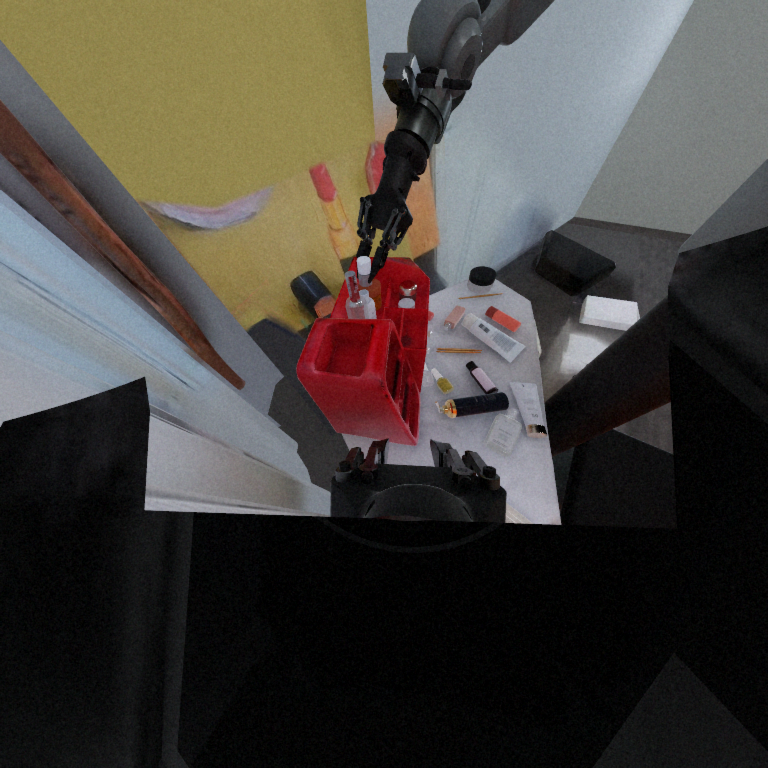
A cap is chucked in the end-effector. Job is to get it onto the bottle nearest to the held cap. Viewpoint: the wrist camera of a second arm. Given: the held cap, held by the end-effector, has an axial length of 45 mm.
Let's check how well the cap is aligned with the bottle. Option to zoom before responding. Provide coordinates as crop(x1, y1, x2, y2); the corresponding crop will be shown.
crop(340, 220, 440, 320)
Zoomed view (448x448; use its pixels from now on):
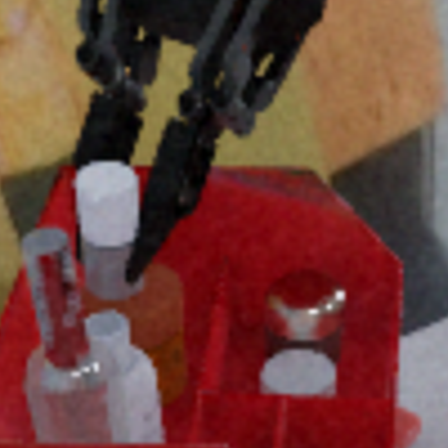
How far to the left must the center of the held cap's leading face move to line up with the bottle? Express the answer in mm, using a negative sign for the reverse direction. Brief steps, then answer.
Leading end at (115, 283), bottle at (104, 324)
Gap along the axis ≈ 15.6 mm
Pushed straight on, it lands at (120, 316)
Its miss has a component of 16.8 px to the right
Scale that way ≈ 2.31 px/mm
Offset = 16.8 / 2.31 = 7.3 mm
So: +7.3
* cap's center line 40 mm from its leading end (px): (107, 189)
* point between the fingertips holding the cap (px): (104, 274)
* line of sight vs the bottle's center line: 56 degrees
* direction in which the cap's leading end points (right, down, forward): [0.01, 0.53, 0.85]
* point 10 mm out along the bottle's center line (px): (101, 304)
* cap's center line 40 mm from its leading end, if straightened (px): (101, 188)
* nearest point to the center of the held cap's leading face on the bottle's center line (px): (99, 292)
